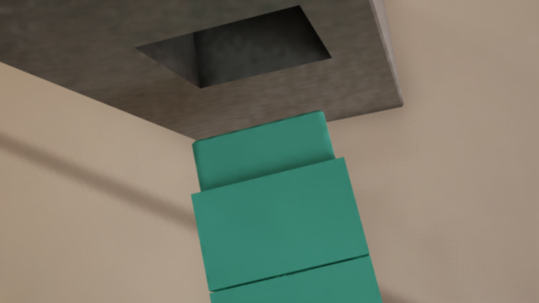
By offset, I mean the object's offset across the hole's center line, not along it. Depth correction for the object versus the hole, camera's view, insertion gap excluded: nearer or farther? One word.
nearer
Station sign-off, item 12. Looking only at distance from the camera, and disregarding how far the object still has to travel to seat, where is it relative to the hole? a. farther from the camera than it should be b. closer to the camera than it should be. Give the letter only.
a
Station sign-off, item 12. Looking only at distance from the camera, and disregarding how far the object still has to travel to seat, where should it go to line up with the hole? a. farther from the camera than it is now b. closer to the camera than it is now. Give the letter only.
b
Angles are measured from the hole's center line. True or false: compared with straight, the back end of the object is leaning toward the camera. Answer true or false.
true
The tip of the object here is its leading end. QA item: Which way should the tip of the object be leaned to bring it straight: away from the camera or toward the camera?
The tip should be leaned 6° toward the camera.
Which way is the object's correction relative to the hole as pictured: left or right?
Left
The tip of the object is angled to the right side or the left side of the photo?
It is angled to the left side.
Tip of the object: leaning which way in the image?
Left
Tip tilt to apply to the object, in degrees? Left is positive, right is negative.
-4°
